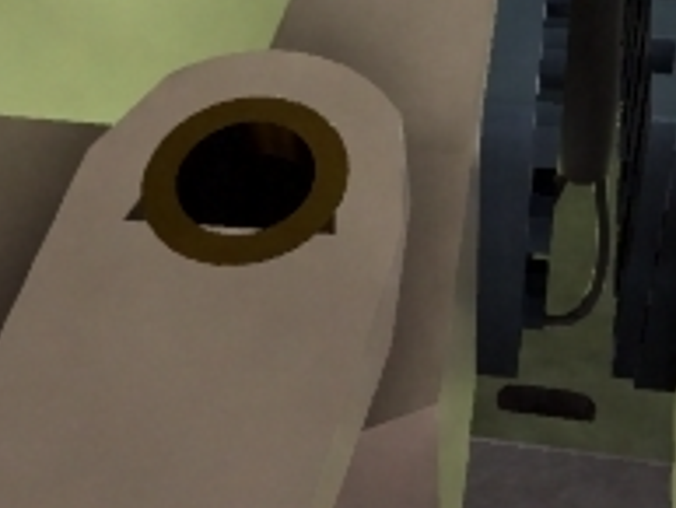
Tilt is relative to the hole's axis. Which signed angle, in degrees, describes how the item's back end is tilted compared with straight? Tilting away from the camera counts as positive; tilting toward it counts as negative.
-3°

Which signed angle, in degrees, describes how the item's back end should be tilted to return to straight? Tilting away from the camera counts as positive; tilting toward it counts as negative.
+3°

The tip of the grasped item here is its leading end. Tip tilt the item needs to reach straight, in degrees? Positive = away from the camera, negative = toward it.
-3°

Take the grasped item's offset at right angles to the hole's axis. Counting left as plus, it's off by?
0.8 mm

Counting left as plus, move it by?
-0.8 mm

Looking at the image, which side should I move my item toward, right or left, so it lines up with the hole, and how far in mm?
Right, 0.8 mm
